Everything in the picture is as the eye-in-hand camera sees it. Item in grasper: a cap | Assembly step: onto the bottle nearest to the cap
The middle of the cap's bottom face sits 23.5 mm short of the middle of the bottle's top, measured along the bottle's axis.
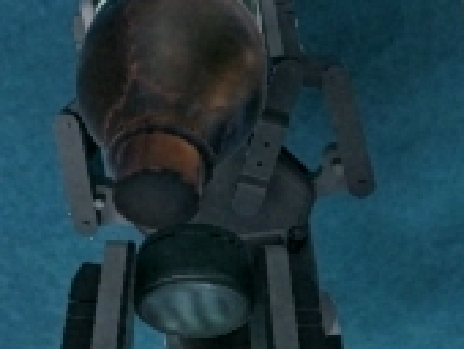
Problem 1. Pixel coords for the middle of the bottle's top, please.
[156, 199]
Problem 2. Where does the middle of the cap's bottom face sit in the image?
[194, 258]
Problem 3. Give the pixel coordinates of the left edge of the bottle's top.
[111, 195]
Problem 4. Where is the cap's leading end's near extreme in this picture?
[198, 221]
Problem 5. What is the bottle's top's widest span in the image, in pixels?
90 px
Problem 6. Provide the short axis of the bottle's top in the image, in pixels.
62 px
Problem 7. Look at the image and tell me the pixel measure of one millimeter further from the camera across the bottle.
2.5
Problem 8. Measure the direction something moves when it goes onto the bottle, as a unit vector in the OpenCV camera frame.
[-0.02, -0.69, 0.73]
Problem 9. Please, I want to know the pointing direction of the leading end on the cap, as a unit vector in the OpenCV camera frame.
[-0.04, -0.71, 0.70]
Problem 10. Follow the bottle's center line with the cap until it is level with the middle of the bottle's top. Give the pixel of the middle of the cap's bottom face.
[197, 192]
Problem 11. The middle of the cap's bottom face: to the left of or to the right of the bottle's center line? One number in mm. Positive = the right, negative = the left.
11
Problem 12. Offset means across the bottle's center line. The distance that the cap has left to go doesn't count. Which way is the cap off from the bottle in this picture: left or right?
right
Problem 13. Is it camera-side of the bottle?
Yes.
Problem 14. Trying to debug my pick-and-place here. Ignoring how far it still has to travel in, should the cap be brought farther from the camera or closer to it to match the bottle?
Farther
